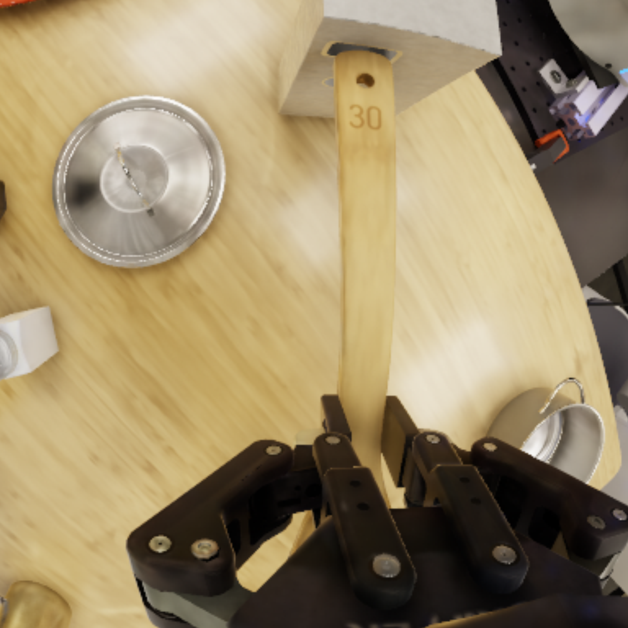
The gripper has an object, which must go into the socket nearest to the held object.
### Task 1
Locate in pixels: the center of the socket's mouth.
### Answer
(361, 52)

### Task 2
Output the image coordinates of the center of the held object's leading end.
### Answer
(361, 54)

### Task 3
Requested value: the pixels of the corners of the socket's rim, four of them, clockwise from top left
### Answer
(333, 42), (399, 51), (387, 63), (325, 54)

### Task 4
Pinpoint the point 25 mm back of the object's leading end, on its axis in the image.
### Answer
(363, 101)

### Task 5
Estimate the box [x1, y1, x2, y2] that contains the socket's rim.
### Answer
[325, 42, 399, 63]

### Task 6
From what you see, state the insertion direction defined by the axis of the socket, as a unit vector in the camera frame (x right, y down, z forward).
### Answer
[0.00, -0.93, -0.36]

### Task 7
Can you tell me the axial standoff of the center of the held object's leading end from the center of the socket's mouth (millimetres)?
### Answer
2.5 mm

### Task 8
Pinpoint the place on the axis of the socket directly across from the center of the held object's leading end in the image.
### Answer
(362, 57)

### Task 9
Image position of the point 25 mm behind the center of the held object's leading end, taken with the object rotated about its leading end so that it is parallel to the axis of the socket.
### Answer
(362, 104)

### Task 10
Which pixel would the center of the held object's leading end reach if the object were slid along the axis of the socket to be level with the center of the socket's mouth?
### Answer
(361, 49)

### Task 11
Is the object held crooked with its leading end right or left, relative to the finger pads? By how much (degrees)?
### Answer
0°

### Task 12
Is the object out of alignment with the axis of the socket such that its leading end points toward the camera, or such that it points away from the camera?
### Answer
Away

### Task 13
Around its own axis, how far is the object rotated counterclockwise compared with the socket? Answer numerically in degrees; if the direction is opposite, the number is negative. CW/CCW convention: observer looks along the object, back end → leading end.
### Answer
7

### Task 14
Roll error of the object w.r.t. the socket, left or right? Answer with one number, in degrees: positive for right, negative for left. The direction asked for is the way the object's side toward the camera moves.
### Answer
-7
